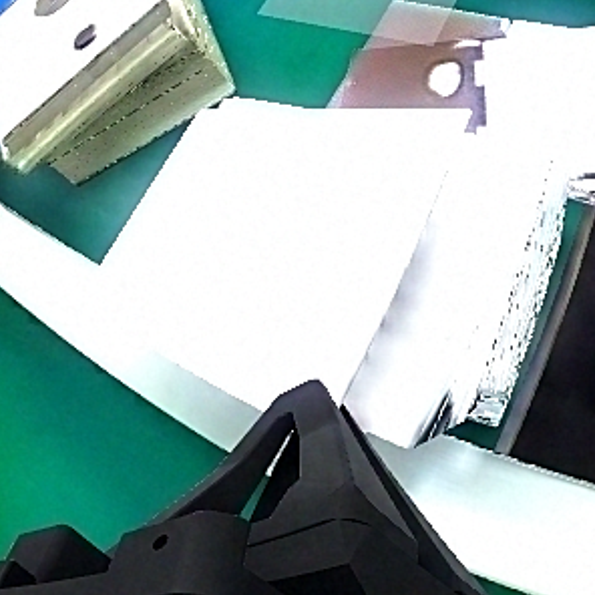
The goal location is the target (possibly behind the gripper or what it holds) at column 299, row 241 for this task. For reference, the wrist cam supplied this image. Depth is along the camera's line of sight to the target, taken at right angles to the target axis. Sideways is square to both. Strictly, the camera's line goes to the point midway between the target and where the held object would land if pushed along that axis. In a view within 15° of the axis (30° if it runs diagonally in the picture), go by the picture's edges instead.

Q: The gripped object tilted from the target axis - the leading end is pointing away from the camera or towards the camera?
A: towards
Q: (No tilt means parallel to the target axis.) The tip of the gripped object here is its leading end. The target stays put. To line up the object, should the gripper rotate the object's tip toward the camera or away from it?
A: Rotate the tip 15° away from the camera.
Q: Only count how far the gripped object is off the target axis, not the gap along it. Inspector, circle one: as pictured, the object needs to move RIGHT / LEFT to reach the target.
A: Right
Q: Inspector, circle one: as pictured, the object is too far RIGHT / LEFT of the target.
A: Left
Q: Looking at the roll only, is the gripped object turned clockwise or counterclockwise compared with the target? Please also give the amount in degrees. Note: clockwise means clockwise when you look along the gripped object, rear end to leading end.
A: counterclockwise, 1°
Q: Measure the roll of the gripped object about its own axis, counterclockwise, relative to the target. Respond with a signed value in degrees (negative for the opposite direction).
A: 1
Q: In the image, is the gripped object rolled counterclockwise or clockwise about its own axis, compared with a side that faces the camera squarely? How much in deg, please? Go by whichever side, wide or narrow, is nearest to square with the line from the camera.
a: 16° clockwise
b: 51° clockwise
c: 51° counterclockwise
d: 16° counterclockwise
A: d
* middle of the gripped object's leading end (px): (242, 229)
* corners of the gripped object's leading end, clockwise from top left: (202, 112), (473, 111), (323, 441), (81, 303)
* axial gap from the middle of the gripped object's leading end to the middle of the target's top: 23.6 mm
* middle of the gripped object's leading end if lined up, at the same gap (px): (273, 215)
